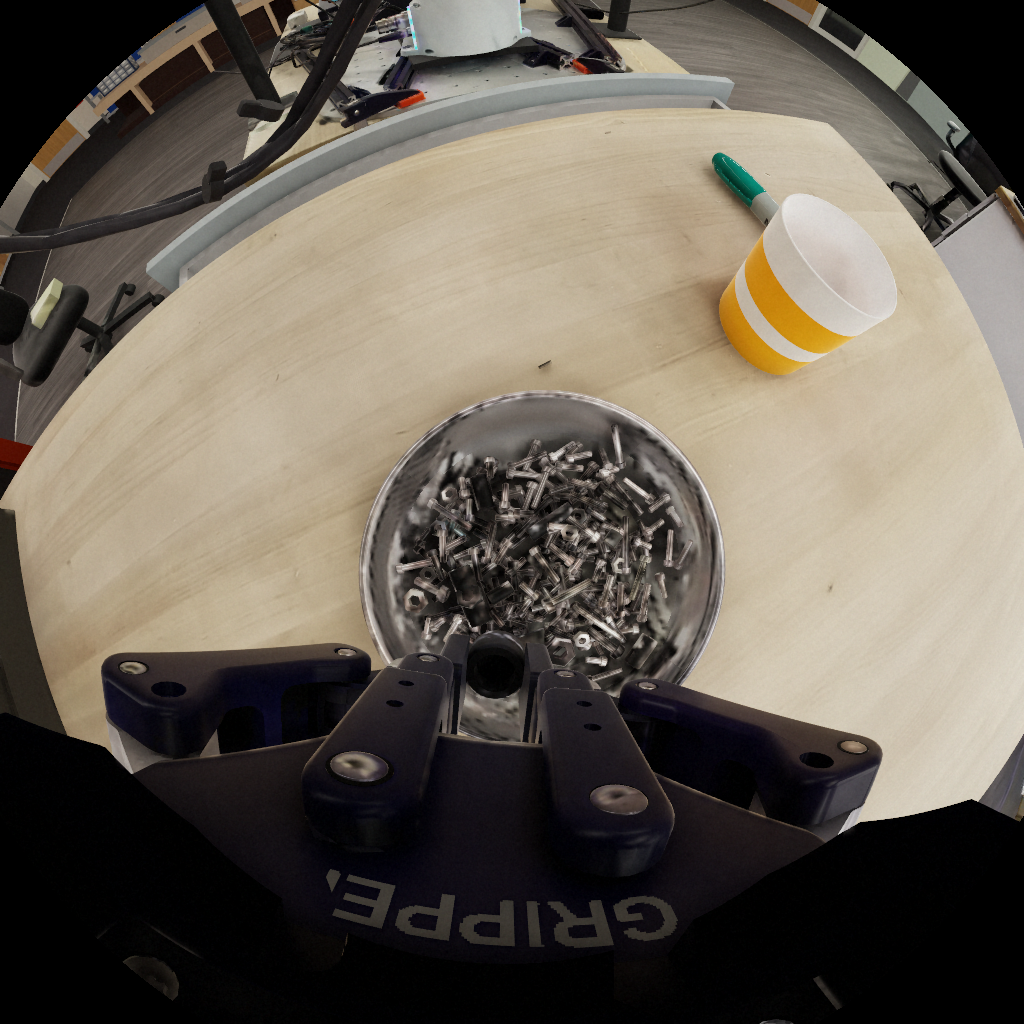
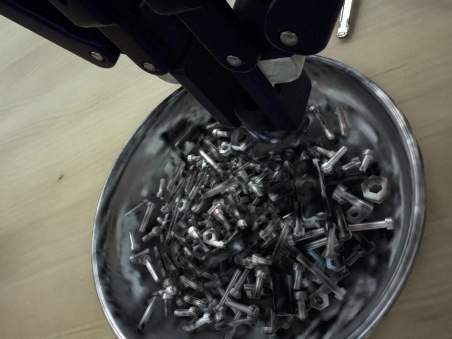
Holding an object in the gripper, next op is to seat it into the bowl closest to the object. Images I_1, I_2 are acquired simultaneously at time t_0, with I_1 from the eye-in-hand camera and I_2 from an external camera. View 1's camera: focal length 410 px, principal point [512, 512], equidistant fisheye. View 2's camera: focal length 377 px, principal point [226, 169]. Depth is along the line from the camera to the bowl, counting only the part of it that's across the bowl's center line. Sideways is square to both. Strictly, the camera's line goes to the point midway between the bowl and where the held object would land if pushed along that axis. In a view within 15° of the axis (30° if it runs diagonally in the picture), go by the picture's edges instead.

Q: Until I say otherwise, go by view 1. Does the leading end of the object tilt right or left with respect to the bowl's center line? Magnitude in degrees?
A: 0°
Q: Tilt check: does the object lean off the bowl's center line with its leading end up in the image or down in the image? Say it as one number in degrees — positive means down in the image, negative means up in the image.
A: -4
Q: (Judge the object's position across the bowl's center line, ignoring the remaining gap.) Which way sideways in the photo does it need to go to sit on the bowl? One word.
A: right
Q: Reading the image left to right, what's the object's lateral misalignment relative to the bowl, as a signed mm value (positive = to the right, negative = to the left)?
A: -18.1 mm
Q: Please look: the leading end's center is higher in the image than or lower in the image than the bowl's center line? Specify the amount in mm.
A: 29.1 mm lower
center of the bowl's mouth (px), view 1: [547, 575]
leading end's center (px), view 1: [497, 656]
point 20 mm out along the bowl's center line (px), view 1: [551, 580]
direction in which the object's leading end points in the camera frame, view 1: [0.02, 0.02, 1.00]
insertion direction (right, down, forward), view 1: [0.02, 0.08, 1.00]
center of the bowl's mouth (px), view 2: [224, 193]
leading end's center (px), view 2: [273, 122]
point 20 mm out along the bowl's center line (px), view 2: [198, 173]
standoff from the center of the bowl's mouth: 5.9 mm
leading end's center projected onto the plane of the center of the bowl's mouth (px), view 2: [278, 129]
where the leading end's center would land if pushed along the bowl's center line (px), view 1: [498, 652]
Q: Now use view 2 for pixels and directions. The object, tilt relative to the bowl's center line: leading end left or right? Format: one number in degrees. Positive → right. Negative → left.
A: -3
